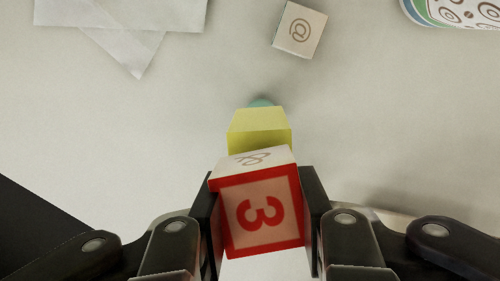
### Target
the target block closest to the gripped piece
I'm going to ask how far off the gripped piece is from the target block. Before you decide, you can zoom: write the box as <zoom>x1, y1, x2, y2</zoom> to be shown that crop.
<zoom>160, 90, 330, 260</zoom>
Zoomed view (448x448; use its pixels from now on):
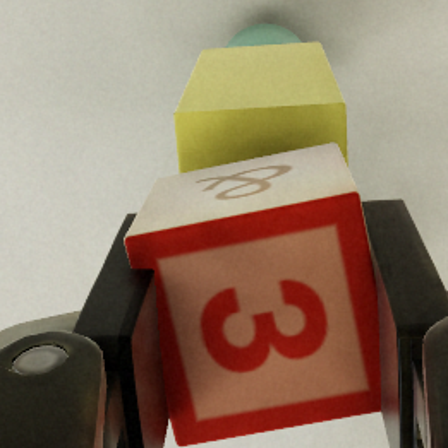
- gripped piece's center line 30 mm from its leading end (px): [264, 325]

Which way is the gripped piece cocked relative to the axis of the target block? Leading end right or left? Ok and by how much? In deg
left, 0.1°

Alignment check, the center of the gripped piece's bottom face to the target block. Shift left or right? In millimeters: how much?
0.0 mm

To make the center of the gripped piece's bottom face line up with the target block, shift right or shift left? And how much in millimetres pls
0.0 mm

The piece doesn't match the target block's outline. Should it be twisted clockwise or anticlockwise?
clockwise

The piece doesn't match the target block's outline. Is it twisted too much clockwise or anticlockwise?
anticlockwise
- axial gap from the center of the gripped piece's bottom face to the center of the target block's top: 6.1 mm

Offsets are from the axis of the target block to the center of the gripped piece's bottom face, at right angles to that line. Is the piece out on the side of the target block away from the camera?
Yes
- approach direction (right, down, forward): [0.03, -0.28, 0.96]

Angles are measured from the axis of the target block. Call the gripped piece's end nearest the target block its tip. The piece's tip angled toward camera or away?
away
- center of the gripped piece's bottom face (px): [264, 246]
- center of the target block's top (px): [264, 189]
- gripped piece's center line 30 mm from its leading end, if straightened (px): [263, 343]
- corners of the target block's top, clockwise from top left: [171, 112], [347, 101], [352, 262], [187, 270]
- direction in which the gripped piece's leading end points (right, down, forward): [0.03, -0.19, 0.98]

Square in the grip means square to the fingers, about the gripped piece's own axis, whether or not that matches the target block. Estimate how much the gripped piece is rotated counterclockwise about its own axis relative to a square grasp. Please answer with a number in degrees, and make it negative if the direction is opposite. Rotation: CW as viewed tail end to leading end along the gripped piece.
8.2
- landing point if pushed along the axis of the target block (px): [264, 231]
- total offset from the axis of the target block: 7.8 mm
